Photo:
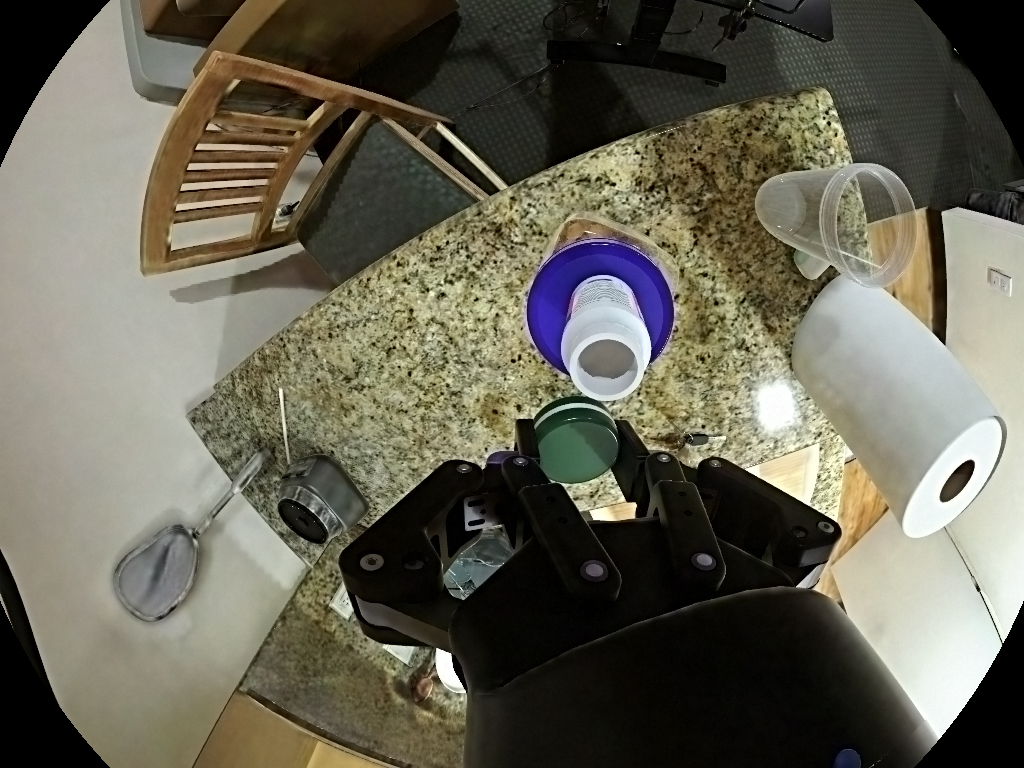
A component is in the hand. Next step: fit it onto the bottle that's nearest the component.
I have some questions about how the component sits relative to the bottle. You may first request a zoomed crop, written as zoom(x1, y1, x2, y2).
zoom(480, 250, 690, 460)
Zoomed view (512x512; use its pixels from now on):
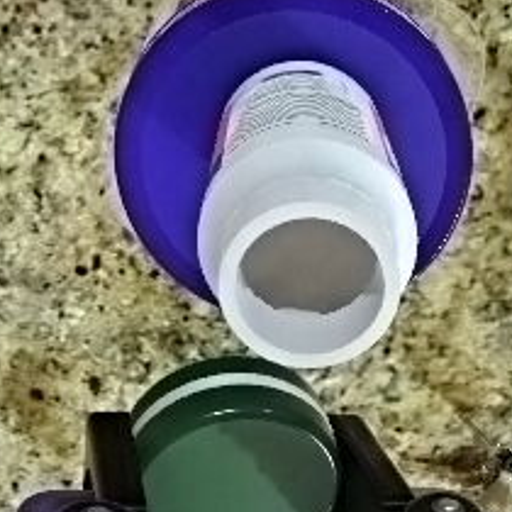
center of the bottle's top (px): (309, 288)
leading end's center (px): (225, 442)
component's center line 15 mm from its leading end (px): (236, 497)
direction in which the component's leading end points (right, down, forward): [0.00, -0.53, 0.85]
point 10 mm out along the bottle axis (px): (310, 311)
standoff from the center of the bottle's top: 32.7 mm
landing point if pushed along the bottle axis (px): (235, 353)

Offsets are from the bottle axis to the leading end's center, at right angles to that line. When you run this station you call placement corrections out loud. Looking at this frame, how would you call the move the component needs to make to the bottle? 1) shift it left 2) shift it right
2

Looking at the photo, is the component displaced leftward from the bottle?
Yes

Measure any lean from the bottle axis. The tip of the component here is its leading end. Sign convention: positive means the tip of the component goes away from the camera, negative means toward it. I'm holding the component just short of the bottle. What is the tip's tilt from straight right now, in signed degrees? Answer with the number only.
-4

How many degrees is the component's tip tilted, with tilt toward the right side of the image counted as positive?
-11°

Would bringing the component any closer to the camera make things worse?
No

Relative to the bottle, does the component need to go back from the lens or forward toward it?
Forward toward the lens, 16.0 mm.
